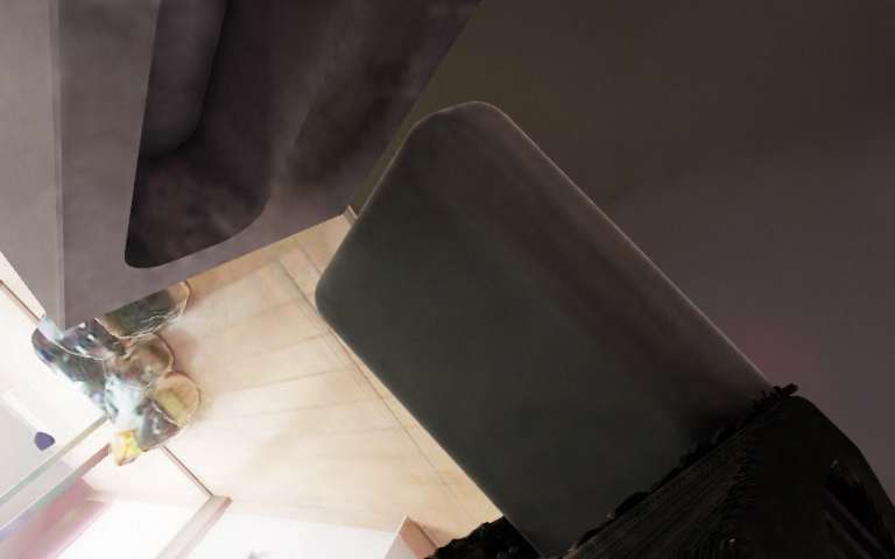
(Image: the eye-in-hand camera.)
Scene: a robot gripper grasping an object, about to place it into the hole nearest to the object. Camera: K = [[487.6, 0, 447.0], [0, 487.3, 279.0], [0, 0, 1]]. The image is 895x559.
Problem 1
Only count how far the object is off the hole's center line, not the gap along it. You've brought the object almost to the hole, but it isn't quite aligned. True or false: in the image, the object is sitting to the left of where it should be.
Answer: False
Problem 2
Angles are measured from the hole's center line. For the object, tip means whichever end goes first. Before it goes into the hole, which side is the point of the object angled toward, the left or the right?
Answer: It's angled toward the left.
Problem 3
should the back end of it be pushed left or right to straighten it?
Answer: left
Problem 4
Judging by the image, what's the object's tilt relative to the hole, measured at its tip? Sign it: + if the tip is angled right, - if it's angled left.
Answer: -3.8°
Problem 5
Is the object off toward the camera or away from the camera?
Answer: away from the camera
